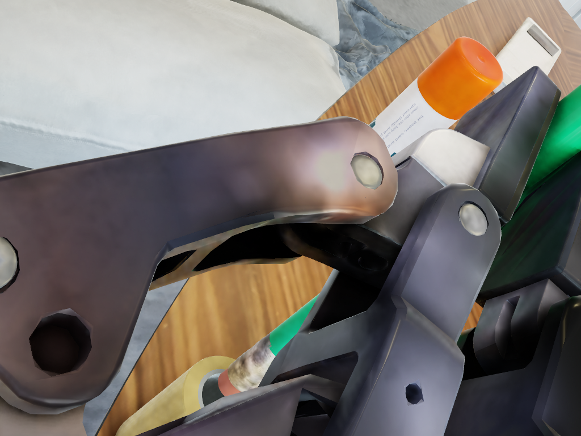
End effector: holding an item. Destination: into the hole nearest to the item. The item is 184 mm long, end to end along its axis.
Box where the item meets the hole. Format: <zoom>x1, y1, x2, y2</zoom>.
<zoom>160, 306, 290, 436</zoom>
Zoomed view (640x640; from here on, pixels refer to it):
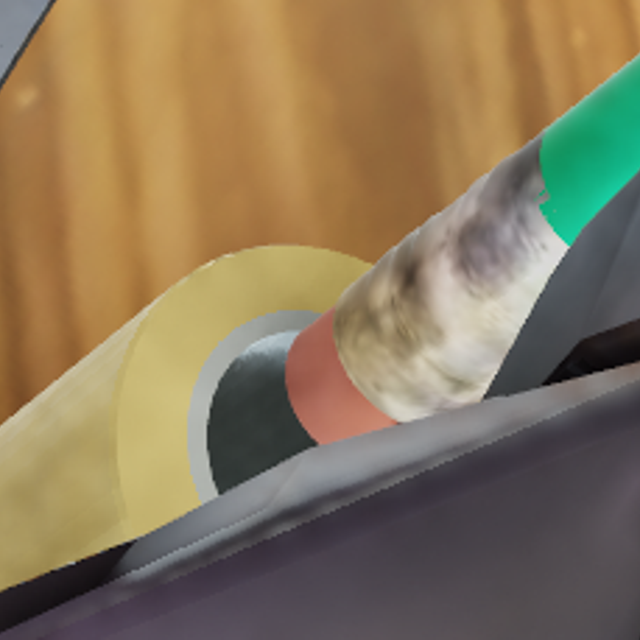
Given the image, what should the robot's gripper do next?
Swing the item's tail end 2 degrees toward the bottom of the picture and 8 degrees toward the viewer, pivoting on its leading end. Shift the item 0.23 cm toward the bottom of the picture and 0.24 cm toward the viewer. Then push it straight in.
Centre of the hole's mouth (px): (323, 460)
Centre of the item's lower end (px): (340, 399)
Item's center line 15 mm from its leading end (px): (487, 282)
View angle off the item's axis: 42 degrees
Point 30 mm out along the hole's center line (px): (598, 274)
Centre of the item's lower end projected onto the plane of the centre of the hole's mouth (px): (330, 406)
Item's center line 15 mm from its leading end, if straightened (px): (469, 308)
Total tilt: 9 degrees
